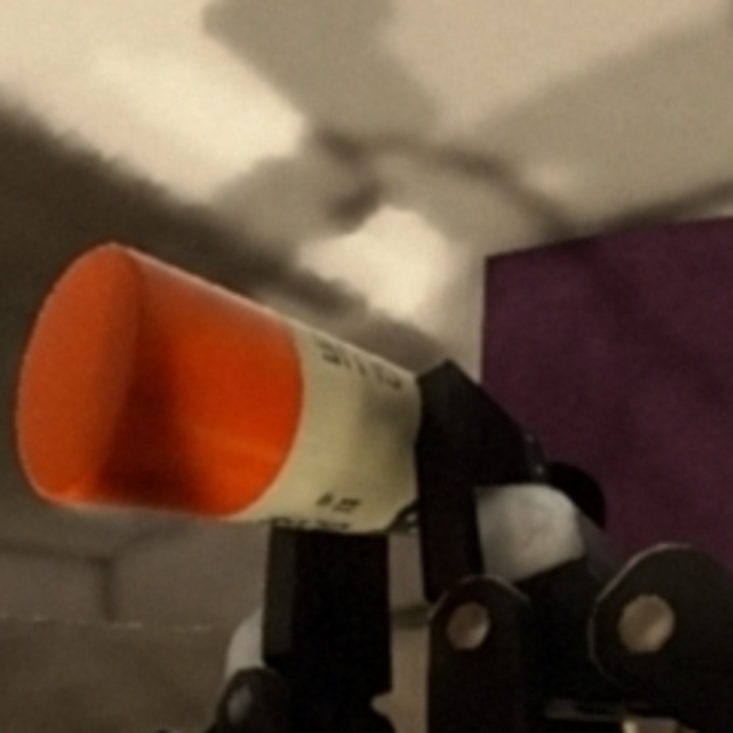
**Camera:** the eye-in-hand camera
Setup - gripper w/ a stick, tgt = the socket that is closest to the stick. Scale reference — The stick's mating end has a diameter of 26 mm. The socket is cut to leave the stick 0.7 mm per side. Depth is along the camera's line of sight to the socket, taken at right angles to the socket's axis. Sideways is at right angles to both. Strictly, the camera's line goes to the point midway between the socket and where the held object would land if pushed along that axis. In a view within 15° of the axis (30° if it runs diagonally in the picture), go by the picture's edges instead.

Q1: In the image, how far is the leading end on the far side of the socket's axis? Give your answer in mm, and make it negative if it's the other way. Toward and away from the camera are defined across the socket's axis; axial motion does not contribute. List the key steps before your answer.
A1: Leading end at (492,479), socket at (549,517)
Gap along the axis ≈ 24.9 mm
Pushed straight in, it lands at (536,500)
Its miss has a component of 19.6 px away from the camera
Scale that way ≈ 3.87 px/mm
Offset = 19.6 / 3.87 = 5.1 mm
=> +5.1
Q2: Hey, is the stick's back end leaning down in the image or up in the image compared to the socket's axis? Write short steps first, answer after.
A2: Leading end at (492,479)
50 mm back along its center line: (337,440)
If it were straight, that would be at (348,410)
The difference has a component of 32.5 px down in the image
At about 6.89 px/mm, that's 32.5 / 6.89 = 4.7 mm
Its back end leans asin(4.7 / 50) = 5° that way, so its leading end points up in the image
=> down
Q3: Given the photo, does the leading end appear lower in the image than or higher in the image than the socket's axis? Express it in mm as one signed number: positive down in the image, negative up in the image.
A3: -2.3
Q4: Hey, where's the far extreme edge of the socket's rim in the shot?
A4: (502,495)
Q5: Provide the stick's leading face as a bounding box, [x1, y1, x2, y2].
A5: [439, 418, 550, 542]
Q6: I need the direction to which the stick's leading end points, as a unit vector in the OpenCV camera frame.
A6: [0.44, 0.13, 0.89]
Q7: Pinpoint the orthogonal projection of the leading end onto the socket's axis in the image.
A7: (507,499)
